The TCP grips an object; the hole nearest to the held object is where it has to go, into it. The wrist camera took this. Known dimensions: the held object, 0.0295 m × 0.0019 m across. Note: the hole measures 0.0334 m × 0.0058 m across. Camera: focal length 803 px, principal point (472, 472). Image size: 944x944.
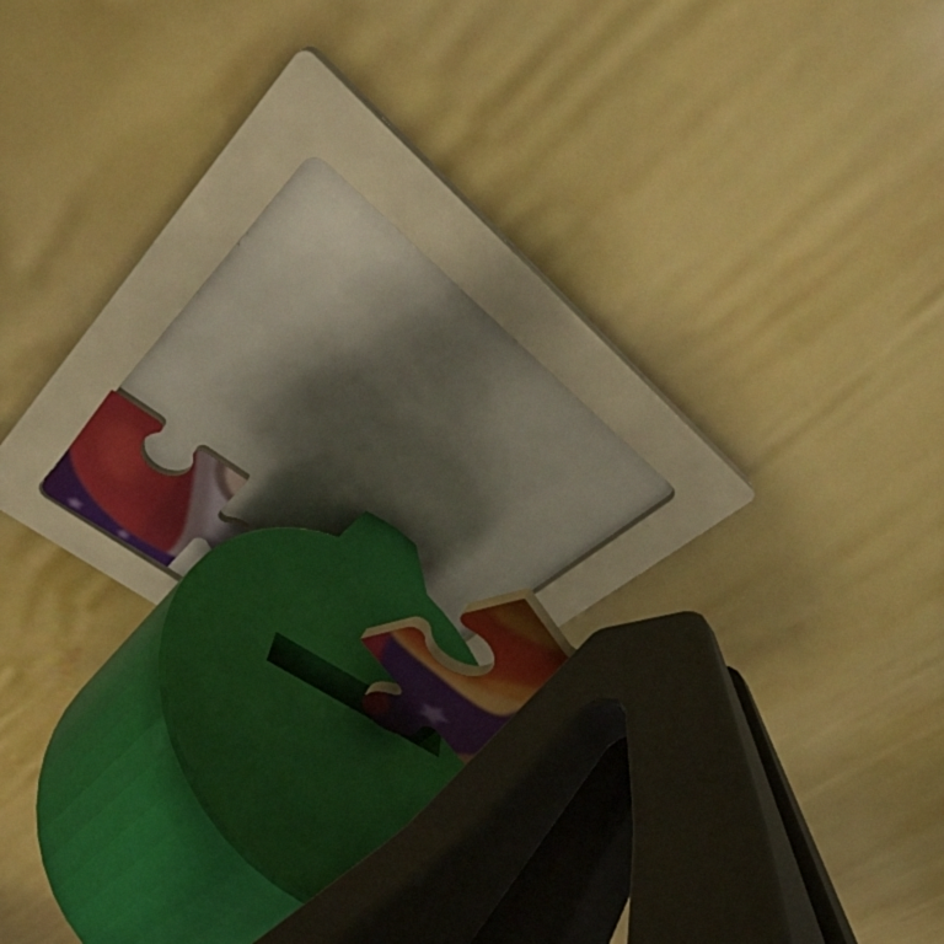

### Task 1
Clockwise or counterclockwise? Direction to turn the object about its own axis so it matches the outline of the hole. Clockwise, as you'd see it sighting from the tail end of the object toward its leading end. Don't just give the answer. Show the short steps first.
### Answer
Across its leading end, its midline runs from (358, 697) to (385, 727)
Matched to the hole, that would run from (357, 700) to (386, 723)
So it's rolled about 11° clockwise
Final answer: counterclockwise

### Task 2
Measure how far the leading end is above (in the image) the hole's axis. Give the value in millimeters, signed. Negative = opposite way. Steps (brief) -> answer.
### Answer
Leading end at (372, 712), hole at (359, 696)
Gap along the axis ≈ 1.5 mm
Pushed straight in, it lands at (366, 716)
Its miss has a component of 20.1 px down in the image
Scale that way ≈ 6.42 px/mm
Offset = 20.1 / 6.42 = 3.1 mm
Final answer: -3.1

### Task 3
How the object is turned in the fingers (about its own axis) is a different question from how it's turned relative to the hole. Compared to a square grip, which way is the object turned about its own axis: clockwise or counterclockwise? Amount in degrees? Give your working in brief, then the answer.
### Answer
Across its leading end, its midline runs from (358, 697) to (385, 727)
Square in the fingers, that would run from (358, 697) to (385, 726)
So it's rolled about 1° clockwise
Final answer: 1° clockwise

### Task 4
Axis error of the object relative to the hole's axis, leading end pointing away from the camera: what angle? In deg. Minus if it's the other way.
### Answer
7

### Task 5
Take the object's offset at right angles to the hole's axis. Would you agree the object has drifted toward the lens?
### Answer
Yes

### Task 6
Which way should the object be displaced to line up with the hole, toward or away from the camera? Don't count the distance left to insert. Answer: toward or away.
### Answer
away
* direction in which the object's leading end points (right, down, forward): [-0.76, 0.29, 0.58]
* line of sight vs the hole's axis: 47°
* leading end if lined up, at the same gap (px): (365, 691)
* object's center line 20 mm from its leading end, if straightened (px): (455, 647)
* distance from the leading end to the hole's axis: 3.4 mm
